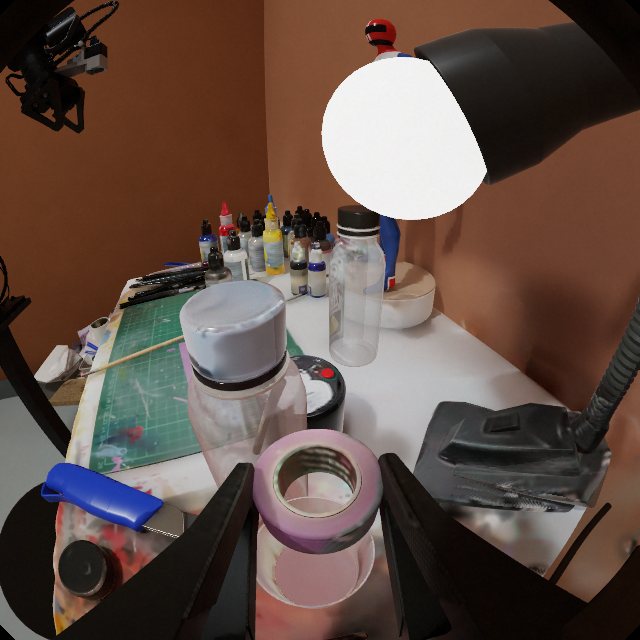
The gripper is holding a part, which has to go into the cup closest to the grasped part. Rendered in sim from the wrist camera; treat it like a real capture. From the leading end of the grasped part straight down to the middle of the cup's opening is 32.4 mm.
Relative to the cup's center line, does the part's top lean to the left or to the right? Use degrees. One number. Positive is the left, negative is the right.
0
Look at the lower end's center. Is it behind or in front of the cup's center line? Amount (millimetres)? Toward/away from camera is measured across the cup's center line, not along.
9.7 mm behind
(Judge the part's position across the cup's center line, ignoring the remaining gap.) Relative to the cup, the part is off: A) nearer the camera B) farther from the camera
B
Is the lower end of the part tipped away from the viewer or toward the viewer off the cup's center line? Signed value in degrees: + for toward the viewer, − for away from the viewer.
1
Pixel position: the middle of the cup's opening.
(311, 549)
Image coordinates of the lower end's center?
(318, 500)
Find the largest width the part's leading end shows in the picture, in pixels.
118
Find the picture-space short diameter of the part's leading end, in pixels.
100
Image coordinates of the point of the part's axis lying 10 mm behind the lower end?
(317, 488)
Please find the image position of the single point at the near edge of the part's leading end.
(324, 554)
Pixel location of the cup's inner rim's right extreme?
(372, 541)
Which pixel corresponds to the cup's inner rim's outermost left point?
(249, 551)
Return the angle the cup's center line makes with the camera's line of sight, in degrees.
16
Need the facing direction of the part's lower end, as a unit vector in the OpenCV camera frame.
[0.02, 0.86, 0.50]
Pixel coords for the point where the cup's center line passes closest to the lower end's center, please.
(307, 525)
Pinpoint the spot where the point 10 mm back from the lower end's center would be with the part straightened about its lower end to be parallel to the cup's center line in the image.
(318, 488)
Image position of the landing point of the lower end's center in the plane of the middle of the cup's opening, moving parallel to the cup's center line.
(320, 528)
